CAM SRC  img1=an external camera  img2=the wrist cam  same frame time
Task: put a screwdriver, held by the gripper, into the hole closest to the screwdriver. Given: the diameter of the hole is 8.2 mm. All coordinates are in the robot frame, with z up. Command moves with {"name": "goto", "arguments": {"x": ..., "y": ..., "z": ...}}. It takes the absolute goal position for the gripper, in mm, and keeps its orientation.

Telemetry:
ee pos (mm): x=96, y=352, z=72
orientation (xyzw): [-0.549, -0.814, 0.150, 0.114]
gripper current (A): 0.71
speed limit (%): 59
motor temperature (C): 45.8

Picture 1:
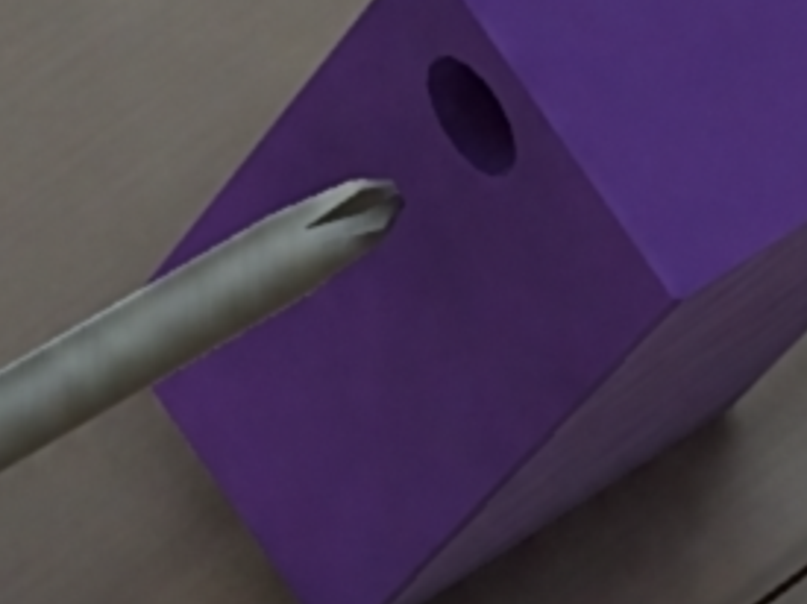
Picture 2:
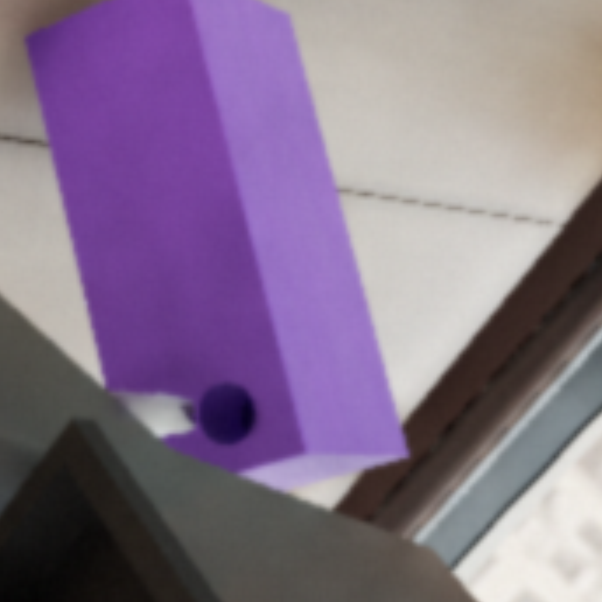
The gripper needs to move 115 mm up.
{"name": "goto", "arguments": {"x": 96, "y": 352, "z": 187}}
